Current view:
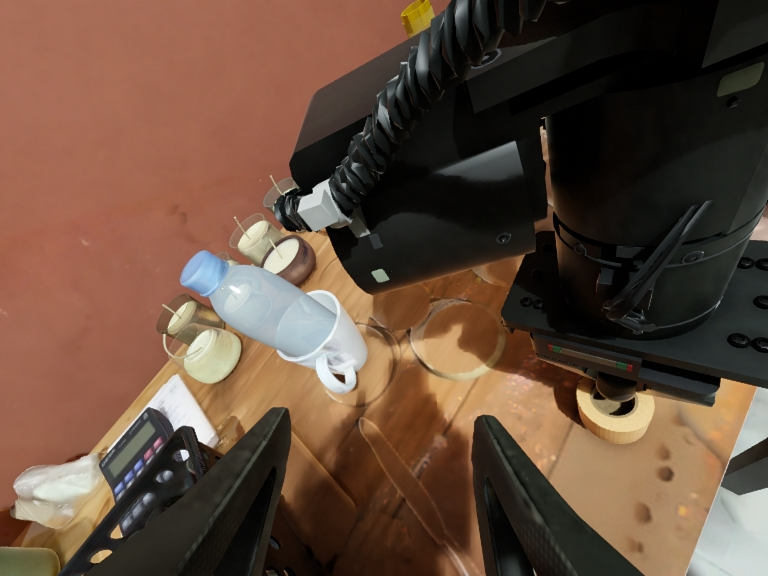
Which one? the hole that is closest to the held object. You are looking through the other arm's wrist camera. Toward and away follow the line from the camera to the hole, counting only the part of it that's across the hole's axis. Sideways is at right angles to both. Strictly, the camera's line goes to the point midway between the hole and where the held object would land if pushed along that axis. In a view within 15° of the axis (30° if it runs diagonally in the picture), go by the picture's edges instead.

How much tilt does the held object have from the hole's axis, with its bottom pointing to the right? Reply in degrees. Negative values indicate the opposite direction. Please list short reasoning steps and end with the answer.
Bottom at (615, 386)
10 mm back along its center line: (616, 379)
If it were straight, that would be at (616, 381)
The difference has a component of 0.4 px to the right
At about 1.92 px/mm, that's 0.4 / 1.92 = 0.2 mm
Its back end leans asin(0.2 / 10) = 1° that way, so its bottom points to the left
So: -1

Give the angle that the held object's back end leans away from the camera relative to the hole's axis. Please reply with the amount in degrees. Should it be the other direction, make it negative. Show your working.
Bottom at (615, 386)
10 mm back along its center line: (616, 379)
If it were straight, that would be at (616, 381)
The difference has a component of 2.1 px further from the camera
At about 1.46 px/mm, that's 2.1 / 1.46 = 1.4 mm
Its back end leans asin(1.4 / 10) = 8° that way, so its bottom points nearer to the camera
So: +8

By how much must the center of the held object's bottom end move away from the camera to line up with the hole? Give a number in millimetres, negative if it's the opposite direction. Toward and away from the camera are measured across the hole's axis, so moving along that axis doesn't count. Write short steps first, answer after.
Bottom at (615, 386), hole at (613, 397)
Gap along the axis ≈ 2.7 mm
Pushed straight in, it lands at (615, 387)
Its miss has a component of 10.3 px further from the camera
Scale that way ≈ 1.43 px/mm
Offset = 10.3 / 1.43 = 7.2 mm
So: -7.2
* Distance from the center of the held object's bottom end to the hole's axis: 7.2 mm
